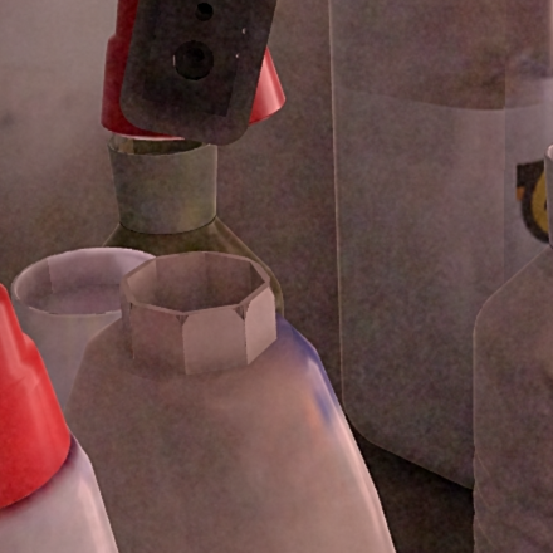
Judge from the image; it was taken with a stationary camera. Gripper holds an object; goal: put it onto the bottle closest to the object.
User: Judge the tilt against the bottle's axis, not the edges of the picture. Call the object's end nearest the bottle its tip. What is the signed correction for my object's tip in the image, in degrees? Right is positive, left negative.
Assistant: -3°
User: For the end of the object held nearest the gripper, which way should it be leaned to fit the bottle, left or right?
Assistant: right
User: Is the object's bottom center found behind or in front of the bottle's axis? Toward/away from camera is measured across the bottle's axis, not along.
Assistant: behind
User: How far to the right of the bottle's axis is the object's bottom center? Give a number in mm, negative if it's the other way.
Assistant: 1.7
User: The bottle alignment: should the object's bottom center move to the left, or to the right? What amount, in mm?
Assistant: left, 1.7 mm
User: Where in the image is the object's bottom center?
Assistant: (192, 113)
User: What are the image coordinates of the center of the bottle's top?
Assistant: (194, 280)
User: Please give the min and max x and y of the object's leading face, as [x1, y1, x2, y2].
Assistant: [101, 89, 285, 141]
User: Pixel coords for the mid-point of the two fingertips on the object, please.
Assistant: (194, 71)
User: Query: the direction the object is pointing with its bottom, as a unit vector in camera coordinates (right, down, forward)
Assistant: [0.14, 0.96, 0.23]
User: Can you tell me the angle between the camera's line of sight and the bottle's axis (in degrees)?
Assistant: 65 degrees
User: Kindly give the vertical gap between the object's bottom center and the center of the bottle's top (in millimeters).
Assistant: 28.1 mm
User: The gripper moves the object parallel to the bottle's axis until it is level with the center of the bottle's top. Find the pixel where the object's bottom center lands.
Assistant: (201, 251)
